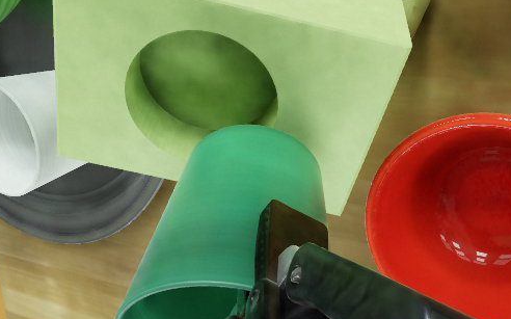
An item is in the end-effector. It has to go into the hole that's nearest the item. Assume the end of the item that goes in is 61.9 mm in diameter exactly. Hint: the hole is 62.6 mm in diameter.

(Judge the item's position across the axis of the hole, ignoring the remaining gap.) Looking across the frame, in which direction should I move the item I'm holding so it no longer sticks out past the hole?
To the left.
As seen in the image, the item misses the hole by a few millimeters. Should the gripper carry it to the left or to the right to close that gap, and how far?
To the left, 27.4 mm
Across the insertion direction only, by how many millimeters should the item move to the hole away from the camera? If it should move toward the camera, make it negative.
-21.1 mm
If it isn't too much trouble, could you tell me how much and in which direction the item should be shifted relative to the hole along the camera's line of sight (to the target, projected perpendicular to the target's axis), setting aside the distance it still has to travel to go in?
21.1 mm toward the camera
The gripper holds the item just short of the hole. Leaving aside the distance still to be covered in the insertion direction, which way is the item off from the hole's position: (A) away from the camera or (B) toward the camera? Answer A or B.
A
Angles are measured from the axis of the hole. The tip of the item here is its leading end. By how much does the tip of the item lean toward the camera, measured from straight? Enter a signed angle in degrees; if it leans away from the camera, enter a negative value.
5°
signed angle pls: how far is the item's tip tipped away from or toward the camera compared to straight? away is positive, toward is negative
-5°
